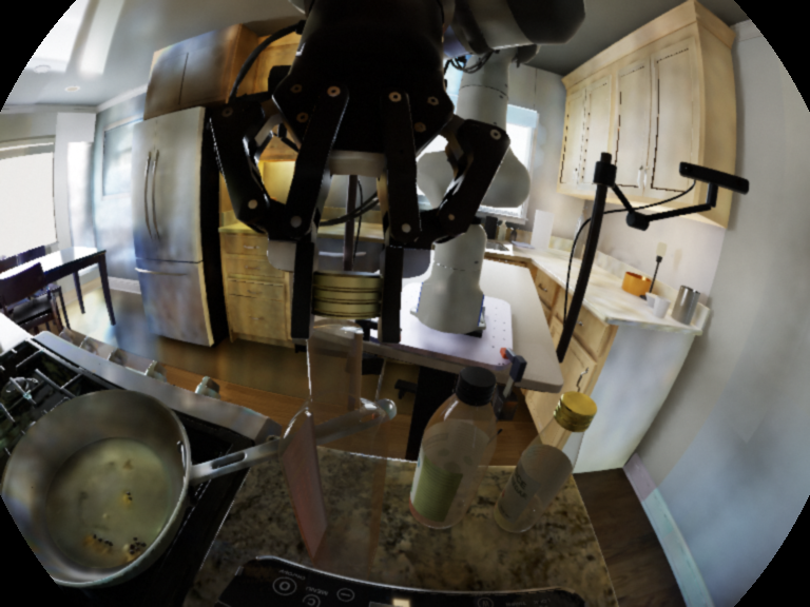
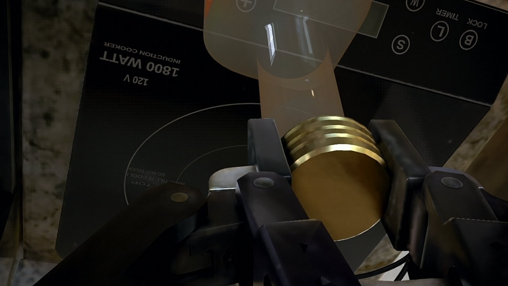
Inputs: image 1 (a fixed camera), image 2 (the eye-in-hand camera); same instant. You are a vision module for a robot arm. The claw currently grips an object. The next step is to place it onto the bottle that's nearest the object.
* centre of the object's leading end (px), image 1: [345, 312]
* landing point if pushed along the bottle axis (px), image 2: [320, 140]
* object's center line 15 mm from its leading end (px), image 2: [335, 194]
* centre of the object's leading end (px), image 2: [324, 162]
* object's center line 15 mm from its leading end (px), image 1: [347, 276]
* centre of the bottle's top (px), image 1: [334, 330]
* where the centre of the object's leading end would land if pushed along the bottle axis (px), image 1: [345, 331]
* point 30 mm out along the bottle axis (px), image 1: [335, 262]

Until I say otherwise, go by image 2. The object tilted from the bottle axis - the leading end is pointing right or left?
left

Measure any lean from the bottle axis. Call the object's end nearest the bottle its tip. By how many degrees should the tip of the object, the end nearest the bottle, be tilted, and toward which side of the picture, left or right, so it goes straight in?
4° to the right
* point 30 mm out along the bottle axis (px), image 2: [318, 220]
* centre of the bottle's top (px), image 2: [305, 138]

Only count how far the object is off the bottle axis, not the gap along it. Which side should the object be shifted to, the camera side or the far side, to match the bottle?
The camera side, 2.0 mm.

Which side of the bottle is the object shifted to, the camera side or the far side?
The far side, 2.0 mm.

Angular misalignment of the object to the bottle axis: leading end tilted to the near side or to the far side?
far side

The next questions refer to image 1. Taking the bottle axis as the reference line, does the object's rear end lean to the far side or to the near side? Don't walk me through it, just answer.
far side
